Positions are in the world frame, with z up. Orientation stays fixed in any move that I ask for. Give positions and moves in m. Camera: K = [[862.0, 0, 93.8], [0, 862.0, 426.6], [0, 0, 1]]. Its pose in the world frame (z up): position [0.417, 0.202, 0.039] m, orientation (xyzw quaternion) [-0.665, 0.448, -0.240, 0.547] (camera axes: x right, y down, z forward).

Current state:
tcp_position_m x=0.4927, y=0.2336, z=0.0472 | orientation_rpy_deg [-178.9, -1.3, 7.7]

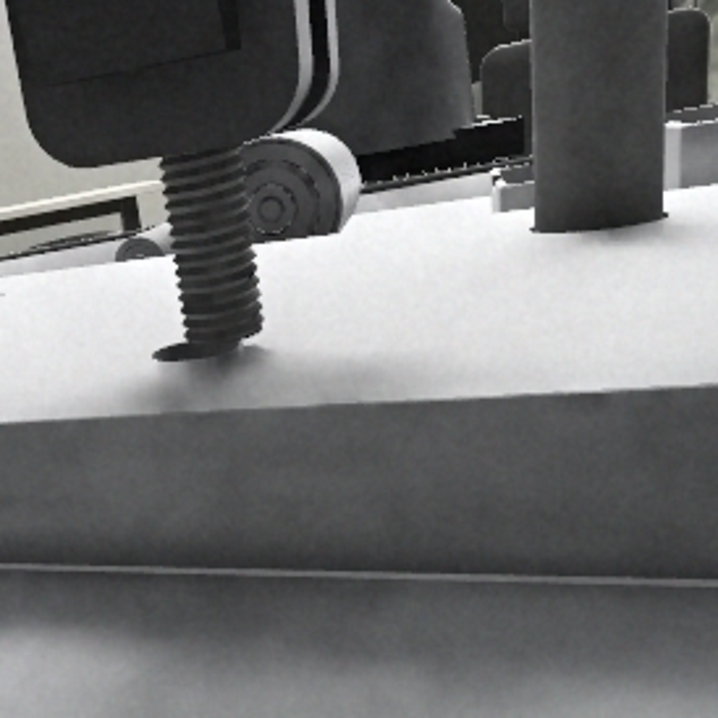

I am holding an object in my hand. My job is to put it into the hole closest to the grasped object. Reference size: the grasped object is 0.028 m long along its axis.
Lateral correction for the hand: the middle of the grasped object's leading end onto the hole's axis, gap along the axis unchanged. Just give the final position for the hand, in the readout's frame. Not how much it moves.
x=0.4944, y=0.2377, z=0.0472
